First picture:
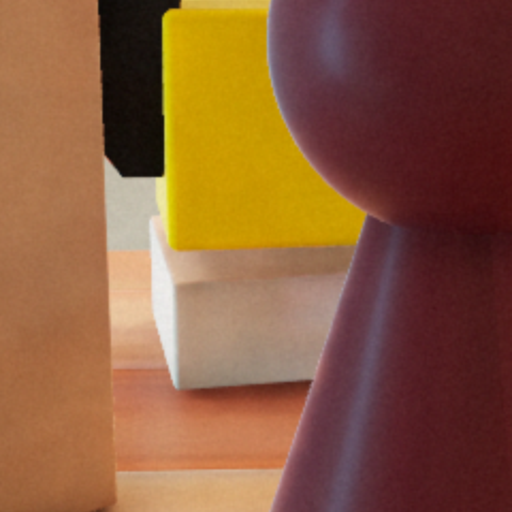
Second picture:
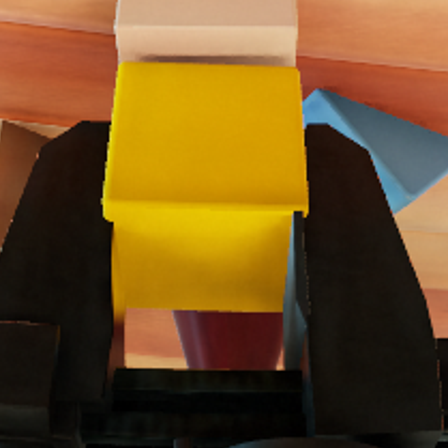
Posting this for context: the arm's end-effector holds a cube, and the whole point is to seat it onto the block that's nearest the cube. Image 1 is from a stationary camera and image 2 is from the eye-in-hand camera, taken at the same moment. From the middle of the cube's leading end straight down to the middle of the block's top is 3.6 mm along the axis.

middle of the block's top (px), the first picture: x=269, y=240
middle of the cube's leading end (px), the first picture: x=275, y=225
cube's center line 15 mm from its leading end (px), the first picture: x=273, y=107
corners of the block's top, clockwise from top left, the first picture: x=148, y=215, x=355, y=204, x=402, y=269, x=170, y=283
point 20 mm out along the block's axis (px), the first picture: x=268, y=90
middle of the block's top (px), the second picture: x=207, y=85
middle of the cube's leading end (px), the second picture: x=207, y=121
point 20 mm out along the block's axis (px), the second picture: x=203, y=189
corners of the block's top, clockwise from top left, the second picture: x=112, y=26, x=299, y=28, x=290, y=136, x=128, y=134
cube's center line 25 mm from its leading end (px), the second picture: x=204, y=246
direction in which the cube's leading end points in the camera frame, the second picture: [0.00, -0.66, 0.75]
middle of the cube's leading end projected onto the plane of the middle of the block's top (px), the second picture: x=207, y=103
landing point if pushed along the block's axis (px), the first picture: x=275, y=252
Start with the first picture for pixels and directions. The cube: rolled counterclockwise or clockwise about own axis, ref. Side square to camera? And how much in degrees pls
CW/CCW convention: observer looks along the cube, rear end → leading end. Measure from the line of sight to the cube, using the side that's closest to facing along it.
counterclockwise, 7°
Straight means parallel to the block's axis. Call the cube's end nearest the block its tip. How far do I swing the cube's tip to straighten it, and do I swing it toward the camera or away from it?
6°, away from the camera
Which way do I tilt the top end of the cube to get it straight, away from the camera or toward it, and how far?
Toward the camera, 6 degrees
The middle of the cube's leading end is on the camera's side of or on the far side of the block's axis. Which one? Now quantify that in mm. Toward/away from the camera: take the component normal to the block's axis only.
camera's side, 5 mm
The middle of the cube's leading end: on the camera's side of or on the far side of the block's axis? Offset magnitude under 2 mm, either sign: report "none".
camera's side
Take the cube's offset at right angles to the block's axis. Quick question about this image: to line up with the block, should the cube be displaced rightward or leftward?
It should be displaced leftward.
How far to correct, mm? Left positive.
1 mm
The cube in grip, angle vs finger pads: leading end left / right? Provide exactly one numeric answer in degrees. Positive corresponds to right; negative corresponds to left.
0
